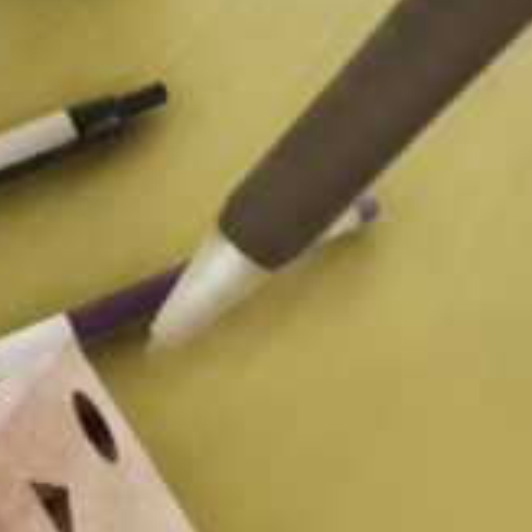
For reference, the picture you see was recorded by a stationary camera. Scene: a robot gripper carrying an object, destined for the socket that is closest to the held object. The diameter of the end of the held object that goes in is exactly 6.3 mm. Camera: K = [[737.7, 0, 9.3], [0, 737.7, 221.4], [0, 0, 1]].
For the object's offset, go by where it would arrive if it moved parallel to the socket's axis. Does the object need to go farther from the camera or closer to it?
Closer to the camera, by 4 mm.
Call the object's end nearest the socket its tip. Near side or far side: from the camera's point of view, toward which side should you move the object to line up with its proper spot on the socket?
Near side
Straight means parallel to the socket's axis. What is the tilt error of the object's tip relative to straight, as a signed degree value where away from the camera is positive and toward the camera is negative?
+19°
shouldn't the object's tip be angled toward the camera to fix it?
yes
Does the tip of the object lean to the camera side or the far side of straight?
It leans to the far side, by 19°.
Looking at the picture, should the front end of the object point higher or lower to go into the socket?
higher
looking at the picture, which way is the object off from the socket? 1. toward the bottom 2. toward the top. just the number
2
